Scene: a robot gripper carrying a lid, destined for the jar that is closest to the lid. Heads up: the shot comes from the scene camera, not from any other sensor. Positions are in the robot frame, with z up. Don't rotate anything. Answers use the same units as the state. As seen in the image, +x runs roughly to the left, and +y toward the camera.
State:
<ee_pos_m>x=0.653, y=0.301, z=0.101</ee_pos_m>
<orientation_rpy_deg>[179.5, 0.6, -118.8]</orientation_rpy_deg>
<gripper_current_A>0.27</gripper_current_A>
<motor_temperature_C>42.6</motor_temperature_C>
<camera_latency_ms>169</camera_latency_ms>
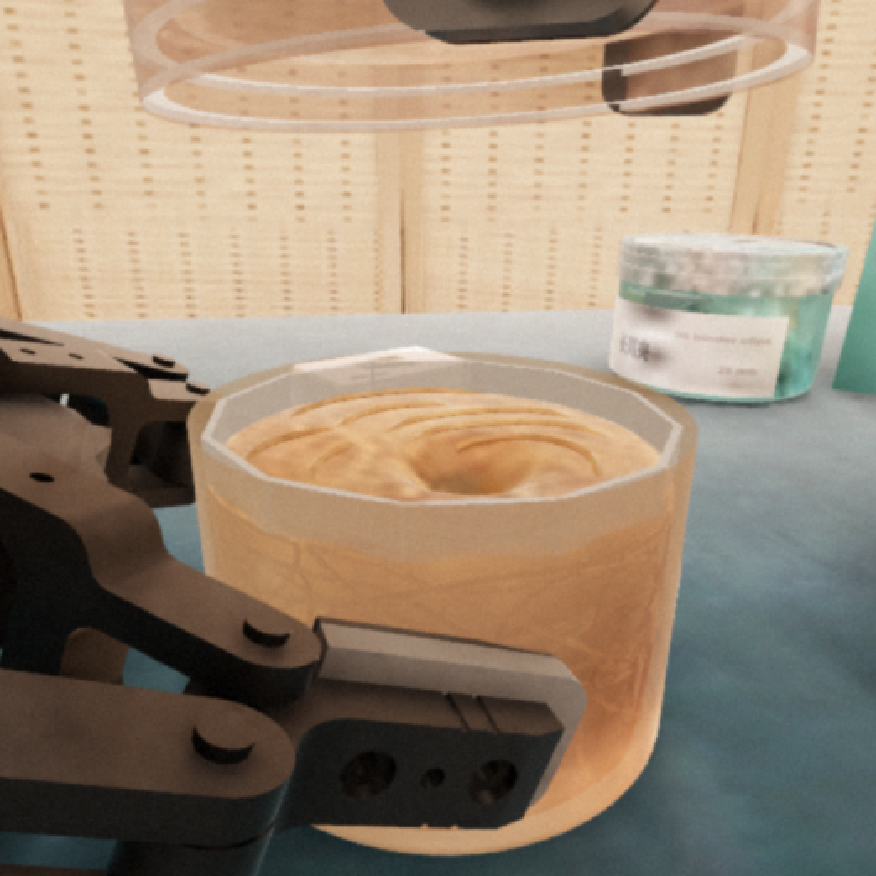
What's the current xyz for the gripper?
x=0.653, y=0.301, z=0.101
